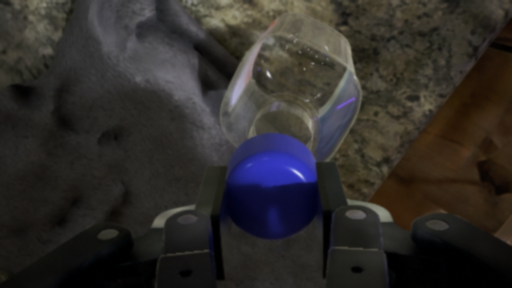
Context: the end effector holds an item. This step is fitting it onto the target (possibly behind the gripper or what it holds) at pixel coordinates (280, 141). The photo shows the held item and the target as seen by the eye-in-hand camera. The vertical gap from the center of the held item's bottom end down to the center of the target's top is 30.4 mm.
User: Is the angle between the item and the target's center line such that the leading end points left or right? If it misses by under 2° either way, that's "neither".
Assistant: left
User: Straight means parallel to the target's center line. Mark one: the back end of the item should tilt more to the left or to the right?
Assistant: left
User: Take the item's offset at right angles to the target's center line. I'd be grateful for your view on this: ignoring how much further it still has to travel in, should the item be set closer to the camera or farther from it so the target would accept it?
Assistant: closer
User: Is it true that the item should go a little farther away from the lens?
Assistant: No
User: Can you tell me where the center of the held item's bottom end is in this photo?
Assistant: [272, 175]
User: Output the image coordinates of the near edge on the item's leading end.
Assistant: [282, 133]
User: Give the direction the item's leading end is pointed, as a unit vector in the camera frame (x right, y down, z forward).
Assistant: [0.04, -0.34, 0.94]
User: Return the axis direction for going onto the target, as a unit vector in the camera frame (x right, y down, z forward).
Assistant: [0.12, -0.34, 0.93]
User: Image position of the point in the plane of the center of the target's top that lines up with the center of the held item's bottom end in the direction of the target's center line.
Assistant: [279, 145]
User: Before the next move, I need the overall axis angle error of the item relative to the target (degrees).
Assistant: 5°
